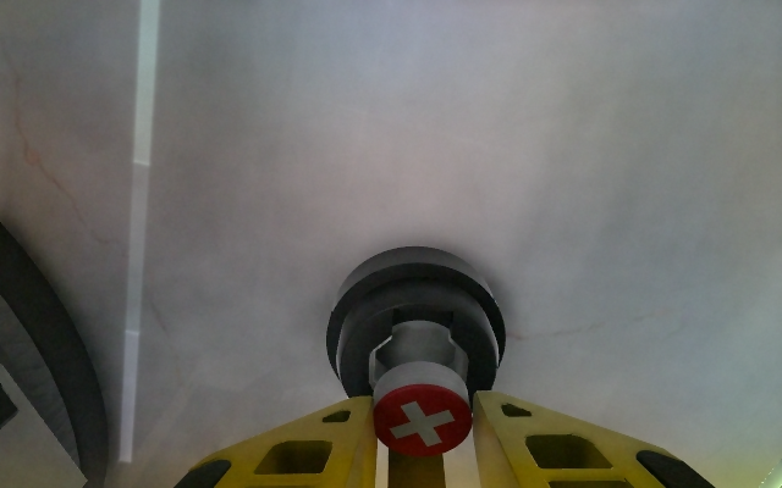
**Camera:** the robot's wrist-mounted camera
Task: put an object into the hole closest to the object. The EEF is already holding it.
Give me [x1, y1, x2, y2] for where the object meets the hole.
[330, 260, 540, 470]
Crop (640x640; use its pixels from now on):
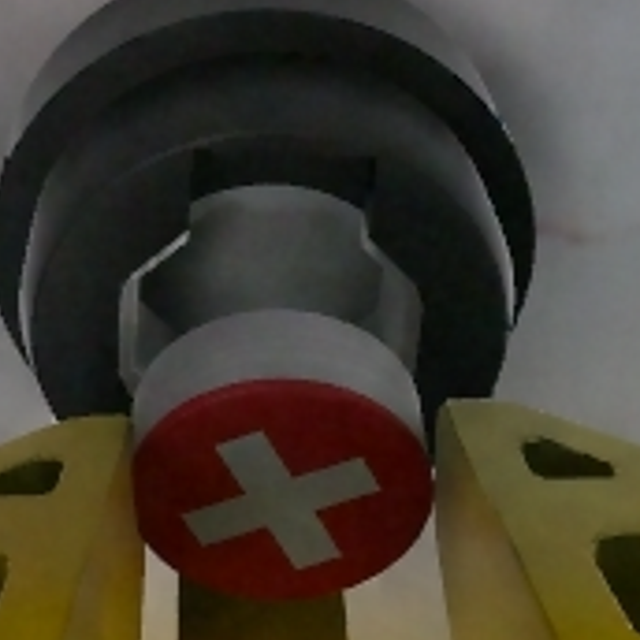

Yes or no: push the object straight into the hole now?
No. Tilt the object's back end 6° toward the viewer, pivoting on its leading end. Then slide it straight in.

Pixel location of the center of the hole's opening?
(269, 323)

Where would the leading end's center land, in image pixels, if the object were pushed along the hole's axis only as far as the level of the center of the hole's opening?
(266, 319)

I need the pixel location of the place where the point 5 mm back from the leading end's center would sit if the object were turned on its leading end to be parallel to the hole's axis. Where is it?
(279, 462)
